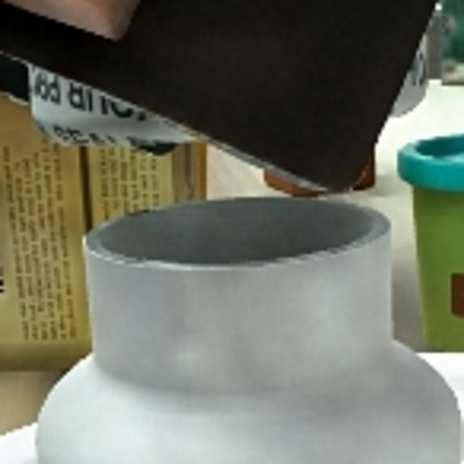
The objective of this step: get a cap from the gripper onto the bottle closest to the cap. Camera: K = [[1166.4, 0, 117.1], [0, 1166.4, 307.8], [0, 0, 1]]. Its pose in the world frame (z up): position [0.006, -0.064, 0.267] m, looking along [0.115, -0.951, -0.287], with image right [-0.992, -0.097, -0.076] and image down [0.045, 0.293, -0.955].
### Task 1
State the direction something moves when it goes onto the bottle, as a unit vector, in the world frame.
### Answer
[0.00, 0.00, -1.00]
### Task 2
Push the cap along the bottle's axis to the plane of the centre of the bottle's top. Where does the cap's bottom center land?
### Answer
x=233, y=227
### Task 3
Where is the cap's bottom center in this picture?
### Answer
x=228, y=126
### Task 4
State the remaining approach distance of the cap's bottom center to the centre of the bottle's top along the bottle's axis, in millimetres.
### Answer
10.6 mm
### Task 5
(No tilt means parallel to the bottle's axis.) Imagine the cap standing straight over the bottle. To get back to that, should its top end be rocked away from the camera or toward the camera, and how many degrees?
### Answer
Toward the camera, 5.0 degrees.
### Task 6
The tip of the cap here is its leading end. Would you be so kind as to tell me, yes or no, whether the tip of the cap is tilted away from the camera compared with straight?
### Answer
No
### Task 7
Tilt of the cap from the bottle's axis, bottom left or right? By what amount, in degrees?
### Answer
1.1° right
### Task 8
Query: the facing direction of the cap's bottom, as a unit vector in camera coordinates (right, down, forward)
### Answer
[0.09, 0.98, 0.20]
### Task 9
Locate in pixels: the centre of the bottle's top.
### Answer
x=234, y=227
